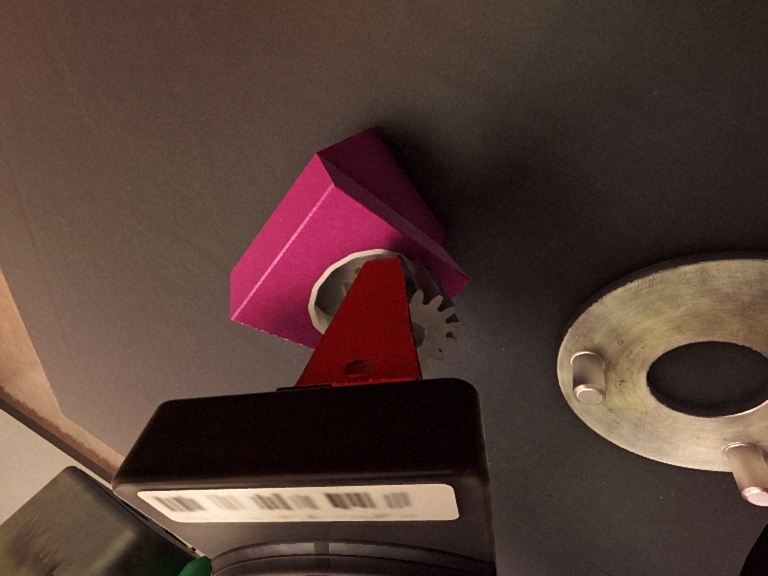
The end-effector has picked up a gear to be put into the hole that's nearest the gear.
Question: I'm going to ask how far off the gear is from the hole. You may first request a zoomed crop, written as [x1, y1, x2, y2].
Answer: [290, 180, 510, 400]
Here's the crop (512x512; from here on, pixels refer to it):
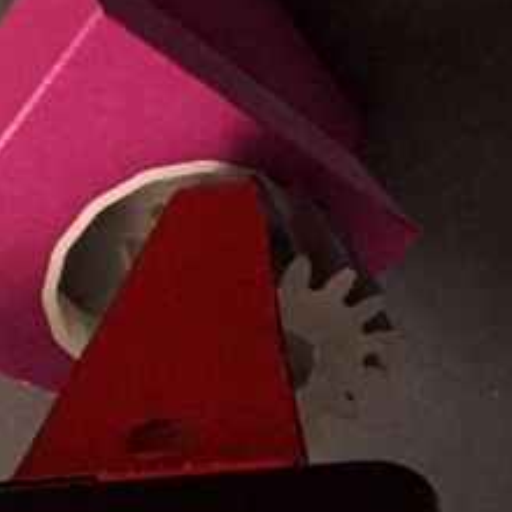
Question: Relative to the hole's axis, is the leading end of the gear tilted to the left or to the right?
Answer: Right
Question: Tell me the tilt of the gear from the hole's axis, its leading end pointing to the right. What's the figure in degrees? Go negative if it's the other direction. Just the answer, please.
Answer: 2
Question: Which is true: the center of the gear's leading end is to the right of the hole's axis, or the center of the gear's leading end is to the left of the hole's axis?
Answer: Right
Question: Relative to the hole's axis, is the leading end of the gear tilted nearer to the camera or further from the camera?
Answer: Further
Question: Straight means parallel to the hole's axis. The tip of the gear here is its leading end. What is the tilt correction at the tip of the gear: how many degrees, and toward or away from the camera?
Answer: 4° toward the camera
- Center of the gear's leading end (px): [227, 277]
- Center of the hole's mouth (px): [181, 280]
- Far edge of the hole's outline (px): [221, 356]
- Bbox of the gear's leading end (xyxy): [111, 172, 339, 367]
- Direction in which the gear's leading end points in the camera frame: [-0.25, -0.54, 0.80]
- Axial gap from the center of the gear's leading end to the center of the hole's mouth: 5 mm
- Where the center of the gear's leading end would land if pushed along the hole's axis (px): [219, 262]
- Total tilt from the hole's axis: 5 degrees
